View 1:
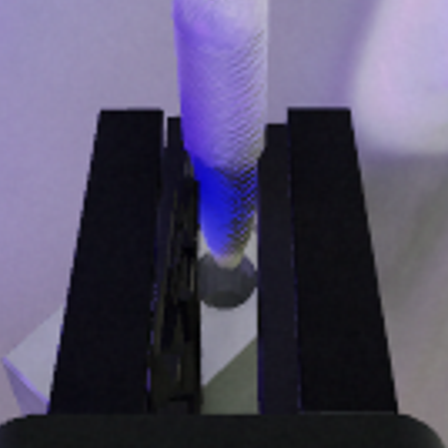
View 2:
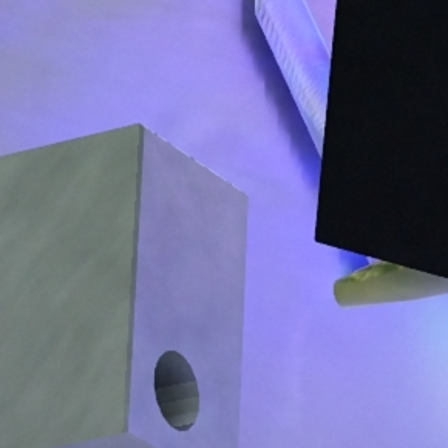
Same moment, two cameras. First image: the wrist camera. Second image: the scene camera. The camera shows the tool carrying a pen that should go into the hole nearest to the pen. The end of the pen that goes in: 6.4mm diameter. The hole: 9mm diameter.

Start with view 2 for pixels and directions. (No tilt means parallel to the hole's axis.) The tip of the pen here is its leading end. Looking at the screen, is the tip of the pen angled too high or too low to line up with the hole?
Too low

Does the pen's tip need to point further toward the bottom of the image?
No

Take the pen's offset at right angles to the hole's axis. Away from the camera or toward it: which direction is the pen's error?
Toward the camera.

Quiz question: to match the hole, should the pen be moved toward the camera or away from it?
Away from it

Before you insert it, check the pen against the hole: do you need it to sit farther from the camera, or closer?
Farther

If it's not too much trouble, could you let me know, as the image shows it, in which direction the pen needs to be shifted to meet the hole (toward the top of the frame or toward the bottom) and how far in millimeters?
Toward the bottom of the frame, 7 mm

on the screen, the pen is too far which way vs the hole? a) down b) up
b
